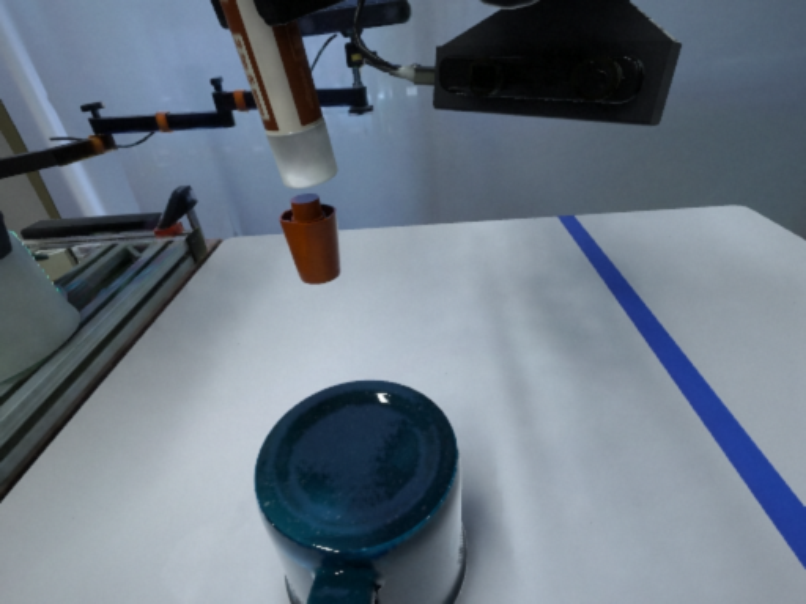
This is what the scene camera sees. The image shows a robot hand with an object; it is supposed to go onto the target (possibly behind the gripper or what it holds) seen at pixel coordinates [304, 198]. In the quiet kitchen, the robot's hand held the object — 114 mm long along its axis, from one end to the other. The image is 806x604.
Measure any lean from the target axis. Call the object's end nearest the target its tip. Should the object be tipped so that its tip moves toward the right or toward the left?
Its tip should move toward the left.

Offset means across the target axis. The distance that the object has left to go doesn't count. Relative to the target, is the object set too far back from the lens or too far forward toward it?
Too far back from the lens, 2.8 mm.

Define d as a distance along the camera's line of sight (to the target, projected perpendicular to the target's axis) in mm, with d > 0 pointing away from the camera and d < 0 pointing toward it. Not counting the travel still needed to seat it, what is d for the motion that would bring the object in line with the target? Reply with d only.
-2.8

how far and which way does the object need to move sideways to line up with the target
3.3 mm left

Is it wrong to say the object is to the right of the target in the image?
No

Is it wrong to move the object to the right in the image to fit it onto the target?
Yes

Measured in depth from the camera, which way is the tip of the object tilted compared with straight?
Away from the camera

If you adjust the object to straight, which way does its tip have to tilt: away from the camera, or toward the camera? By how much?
Toward the camera, 4 degrees

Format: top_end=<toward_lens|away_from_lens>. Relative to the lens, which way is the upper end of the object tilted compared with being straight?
top_end=toward_lens
